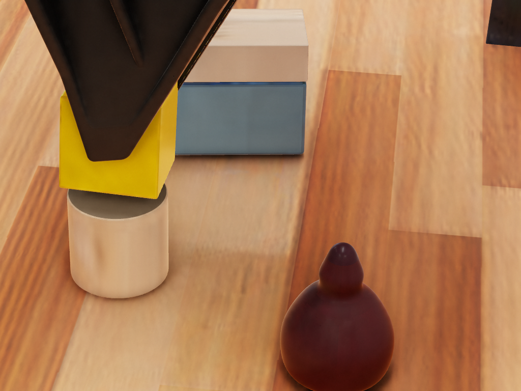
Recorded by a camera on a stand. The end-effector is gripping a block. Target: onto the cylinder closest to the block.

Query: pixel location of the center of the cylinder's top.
[117, 191]

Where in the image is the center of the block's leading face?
[118, 173]

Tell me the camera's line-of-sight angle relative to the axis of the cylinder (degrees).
57°

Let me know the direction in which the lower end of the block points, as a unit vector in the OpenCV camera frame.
[-0.07, 0.89, 0.45]

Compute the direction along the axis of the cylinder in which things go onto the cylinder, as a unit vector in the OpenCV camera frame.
[-0.02, 0.84, 0.55]

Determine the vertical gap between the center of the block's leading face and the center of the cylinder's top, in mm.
6.5 mm

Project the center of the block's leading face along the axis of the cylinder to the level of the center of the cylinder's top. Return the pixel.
[118, 192]

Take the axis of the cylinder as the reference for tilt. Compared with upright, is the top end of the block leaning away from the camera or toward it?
away

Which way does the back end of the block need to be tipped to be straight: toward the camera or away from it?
The back end needs to be tipped toward the camera.

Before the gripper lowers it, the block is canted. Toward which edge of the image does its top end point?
Right

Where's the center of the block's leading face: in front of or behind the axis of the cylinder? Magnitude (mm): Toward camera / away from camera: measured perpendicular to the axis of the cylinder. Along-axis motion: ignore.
In front, 0.5 mm
